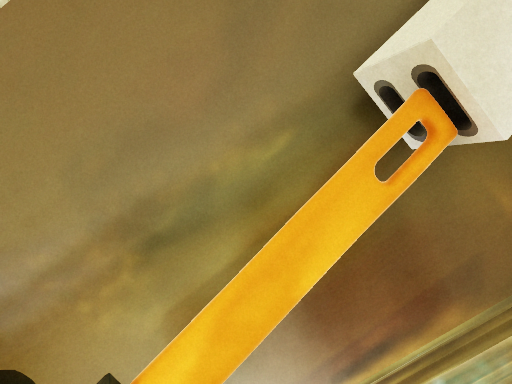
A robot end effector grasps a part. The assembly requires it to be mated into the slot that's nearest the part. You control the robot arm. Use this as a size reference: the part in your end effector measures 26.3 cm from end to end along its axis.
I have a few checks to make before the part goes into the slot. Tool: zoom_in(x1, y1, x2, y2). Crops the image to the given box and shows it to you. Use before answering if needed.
zoom_in(290, 50, 500, 260)
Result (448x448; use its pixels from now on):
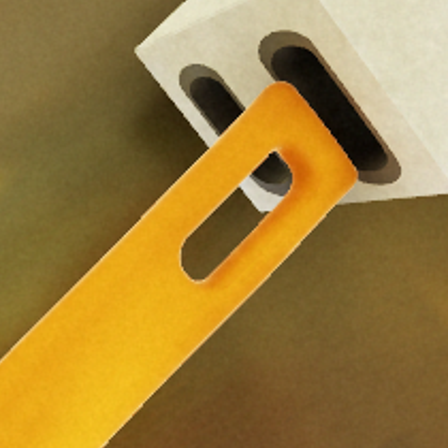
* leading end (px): (319, 127)
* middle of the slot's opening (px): (328, 110)
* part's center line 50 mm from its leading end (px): (109, 349)
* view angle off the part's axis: 57 deg
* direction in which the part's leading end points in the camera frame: [0.70, -0.69, 0.19]
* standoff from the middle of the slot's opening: 1 mm
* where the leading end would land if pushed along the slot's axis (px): (324, 122)
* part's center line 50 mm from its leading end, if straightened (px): (104, 347)

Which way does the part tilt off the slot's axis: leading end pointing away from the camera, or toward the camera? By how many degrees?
away, 1 deg

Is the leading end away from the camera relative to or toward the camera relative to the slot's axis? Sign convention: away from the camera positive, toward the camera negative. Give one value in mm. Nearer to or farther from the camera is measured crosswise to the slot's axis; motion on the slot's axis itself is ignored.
3

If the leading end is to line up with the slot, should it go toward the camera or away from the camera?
toward

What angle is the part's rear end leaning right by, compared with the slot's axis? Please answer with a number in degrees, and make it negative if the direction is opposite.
1
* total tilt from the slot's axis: 1 deg
